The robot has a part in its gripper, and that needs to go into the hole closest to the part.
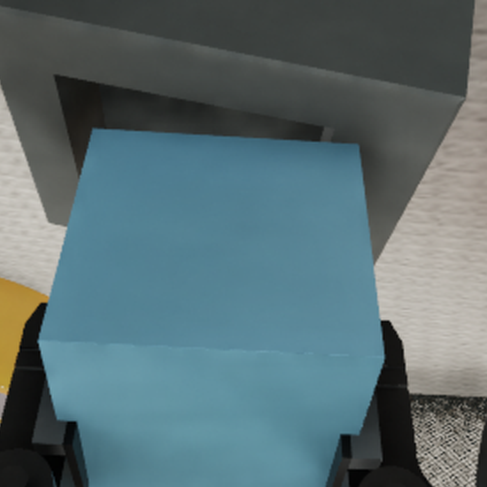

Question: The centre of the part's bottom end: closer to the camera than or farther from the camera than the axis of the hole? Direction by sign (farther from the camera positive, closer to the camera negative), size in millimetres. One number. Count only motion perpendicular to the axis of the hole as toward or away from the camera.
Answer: -1.5
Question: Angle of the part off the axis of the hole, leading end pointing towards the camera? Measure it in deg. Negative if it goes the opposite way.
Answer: -19
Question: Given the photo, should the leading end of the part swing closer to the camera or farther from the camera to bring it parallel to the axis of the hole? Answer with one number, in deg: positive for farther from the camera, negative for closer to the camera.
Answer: -19
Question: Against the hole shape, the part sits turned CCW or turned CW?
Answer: CCW
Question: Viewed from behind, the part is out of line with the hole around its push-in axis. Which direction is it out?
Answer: Counterclockwise
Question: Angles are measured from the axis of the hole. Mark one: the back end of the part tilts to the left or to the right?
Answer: right
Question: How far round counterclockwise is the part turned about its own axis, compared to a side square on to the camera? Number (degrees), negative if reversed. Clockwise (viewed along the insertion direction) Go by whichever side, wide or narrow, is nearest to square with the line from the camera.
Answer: 0
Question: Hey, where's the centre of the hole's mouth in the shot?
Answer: (192, 176)
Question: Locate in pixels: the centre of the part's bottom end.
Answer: (221, 231)
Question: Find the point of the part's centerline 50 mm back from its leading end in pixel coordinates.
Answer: (209, 439)
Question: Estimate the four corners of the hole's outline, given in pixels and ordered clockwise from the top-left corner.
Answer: (53, 73), (334, 128), (295, 253), (86, 211)
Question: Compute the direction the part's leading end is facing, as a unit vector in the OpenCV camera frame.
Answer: [0.02, -0.76, 0.65]
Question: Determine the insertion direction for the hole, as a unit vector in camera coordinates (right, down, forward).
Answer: [0.18, -0.90, 0.38]
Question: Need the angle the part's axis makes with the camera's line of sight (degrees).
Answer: 45°
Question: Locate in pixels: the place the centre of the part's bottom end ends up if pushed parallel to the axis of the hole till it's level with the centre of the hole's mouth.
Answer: (231, 182)
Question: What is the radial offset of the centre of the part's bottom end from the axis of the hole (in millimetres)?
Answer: 8.8 mm
